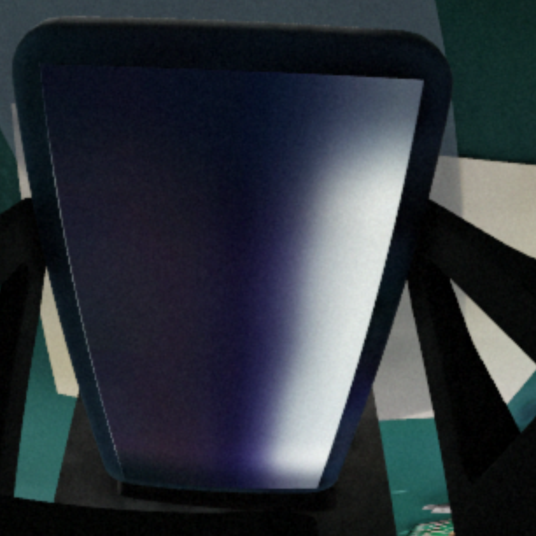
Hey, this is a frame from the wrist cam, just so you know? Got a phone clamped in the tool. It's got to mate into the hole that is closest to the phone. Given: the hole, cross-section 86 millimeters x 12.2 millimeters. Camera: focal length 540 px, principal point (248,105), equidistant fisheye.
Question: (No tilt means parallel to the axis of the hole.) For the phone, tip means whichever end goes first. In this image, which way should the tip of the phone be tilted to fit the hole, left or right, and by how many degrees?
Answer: Left, 8 degrees
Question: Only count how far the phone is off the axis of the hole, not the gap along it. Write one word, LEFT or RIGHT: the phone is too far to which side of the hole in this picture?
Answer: LEFT
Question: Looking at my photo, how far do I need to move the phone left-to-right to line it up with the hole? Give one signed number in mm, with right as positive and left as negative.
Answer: +4.8 mm
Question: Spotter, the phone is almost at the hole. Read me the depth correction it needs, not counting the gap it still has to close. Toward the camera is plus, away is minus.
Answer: -1.7 mm
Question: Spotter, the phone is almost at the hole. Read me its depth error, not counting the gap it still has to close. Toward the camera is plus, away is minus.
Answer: +1.7 mm
